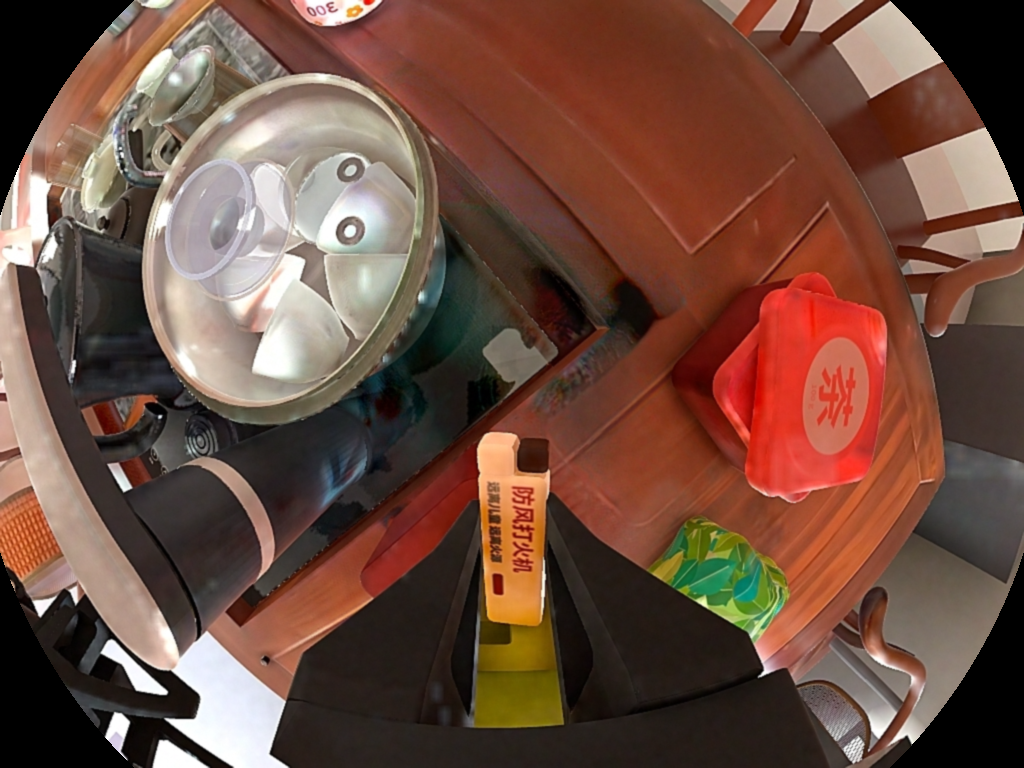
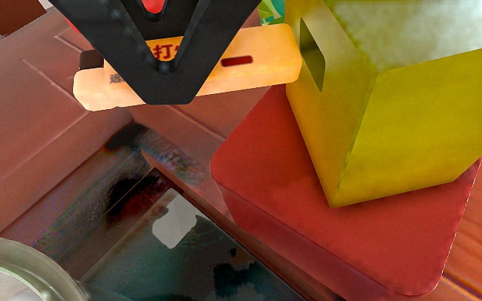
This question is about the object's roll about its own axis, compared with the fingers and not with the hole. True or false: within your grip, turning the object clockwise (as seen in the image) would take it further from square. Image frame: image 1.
True

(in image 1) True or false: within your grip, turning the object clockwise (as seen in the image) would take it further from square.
True

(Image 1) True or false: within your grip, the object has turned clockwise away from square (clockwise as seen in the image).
True

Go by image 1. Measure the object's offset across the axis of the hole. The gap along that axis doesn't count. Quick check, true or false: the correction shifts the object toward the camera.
True

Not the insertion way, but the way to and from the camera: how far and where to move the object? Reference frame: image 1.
7 mm closer to the camera

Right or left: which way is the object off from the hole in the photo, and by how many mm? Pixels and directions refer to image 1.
Right, 13 mm

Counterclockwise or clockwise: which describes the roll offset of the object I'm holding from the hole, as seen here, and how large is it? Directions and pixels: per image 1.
Clockwise, 10.3°.

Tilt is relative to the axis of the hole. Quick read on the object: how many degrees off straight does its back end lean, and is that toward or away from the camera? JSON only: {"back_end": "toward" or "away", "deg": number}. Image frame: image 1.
{"back_end": "toward", "deg": 7.2}

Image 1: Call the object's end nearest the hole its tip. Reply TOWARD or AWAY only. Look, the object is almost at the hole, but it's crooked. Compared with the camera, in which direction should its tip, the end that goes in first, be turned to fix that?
TOWARD

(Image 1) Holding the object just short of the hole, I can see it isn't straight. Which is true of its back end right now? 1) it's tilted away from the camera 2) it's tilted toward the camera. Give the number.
2
